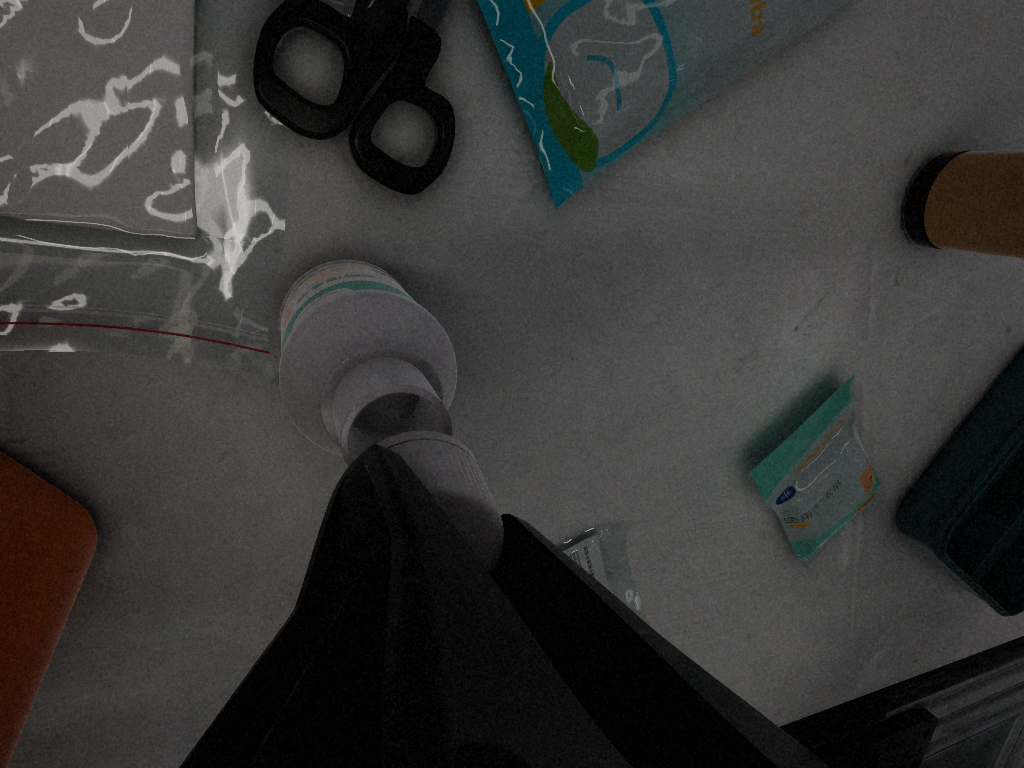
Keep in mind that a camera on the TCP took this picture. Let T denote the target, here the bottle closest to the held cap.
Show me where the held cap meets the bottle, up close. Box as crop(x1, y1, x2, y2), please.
crop(290, 250, 620, 580)
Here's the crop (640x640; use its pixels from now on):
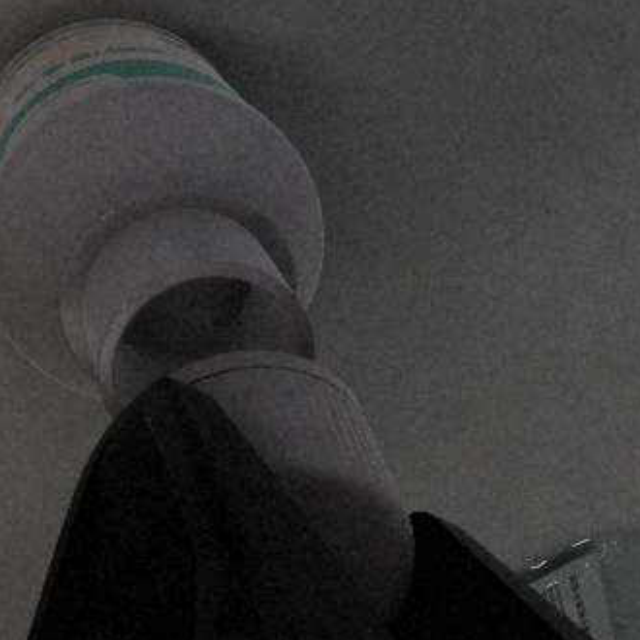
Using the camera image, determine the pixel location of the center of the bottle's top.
(210, 363)
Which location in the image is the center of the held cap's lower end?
(241, 463)
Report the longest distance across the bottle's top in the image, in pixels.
223
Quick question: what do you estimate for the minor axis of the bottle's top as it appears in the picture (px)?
193
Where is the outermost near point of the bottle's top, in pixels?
(170, 269)
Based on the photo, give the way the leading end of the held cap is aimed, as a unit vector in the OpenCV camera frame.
[-0.31, -0.43, 0.85]
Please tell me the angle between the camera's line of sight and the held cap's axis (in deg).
37
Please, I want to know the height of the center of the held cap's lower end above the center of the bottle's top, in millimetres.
2.7
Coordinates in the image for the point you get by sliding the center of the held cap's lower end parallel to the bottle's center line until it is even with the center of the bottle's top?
(236, 451)
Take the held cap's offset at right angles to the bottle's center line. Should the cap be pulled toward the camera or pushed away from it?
pulled
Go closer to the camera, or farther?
Closer.
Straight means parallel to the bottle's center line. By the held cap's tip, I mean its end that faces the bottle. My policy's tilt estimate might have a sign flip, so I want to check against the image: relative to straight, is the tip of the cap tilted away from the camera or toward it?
The tip is tilted toward the camera.
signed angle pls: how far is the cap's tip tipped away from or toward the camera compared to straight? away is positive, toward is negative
-5°
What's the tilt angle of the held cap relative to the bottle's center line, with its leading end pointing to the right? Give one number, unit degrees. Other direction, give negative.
4
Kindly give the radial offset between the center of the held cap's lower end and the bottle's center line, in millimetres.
11.1
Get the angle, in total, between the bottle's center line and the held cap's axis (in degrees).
6
